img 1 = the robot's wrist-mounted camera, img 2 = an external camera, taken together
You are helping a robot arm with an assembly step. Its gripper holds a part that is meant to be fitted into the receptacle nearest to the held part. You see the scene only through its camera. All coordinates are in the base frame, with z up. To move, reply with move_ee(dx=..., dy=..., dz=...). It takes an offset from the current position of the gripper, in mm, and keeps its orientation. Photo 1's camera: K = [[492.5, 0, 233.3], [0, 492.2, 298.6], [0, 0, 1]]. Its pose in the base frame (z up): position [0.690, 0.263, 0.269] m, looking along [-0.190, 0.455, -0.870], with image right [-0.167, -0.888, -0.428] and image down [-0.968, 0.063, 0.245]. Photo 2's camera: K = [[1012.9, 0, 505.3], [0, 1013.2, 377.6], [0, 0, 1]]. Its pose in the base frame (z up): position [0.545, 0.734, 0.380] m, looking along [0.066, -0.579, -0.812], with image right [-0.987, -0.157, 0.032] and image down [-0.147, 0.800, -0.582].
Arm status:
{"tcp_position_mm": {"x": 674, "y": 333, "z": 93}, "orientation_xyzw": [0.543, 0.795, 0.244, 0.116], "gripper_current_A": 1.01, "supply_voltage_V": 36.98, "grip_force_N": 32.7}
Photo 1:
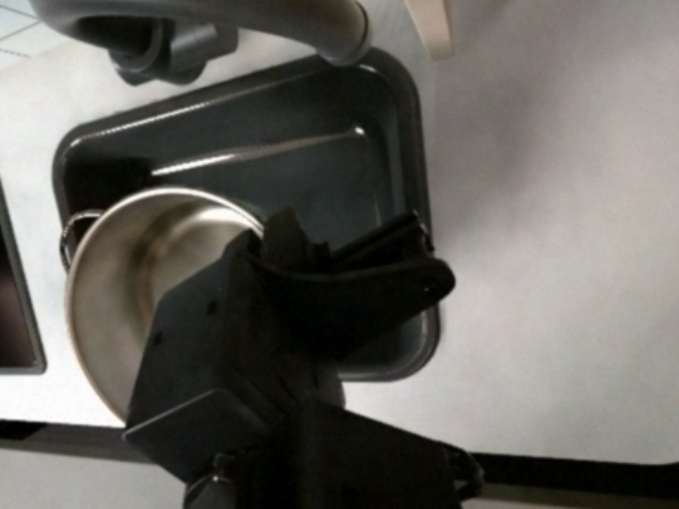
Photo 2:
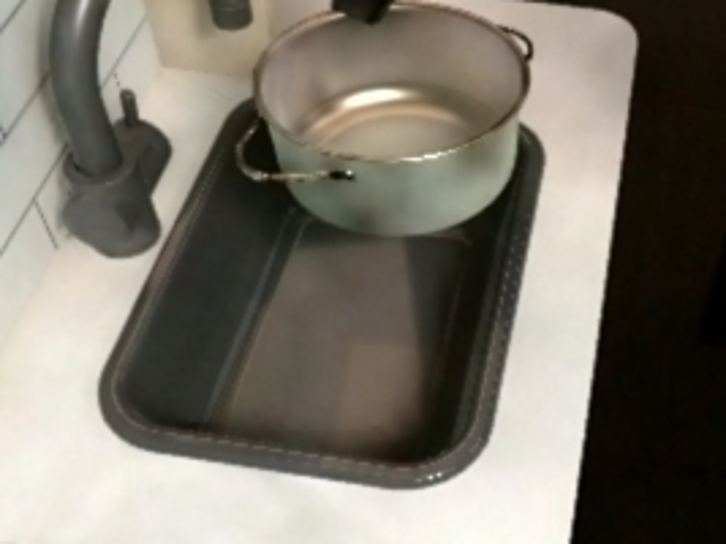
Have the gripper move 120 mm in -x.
move_ee(dx=-120, dy=0, dz=0)
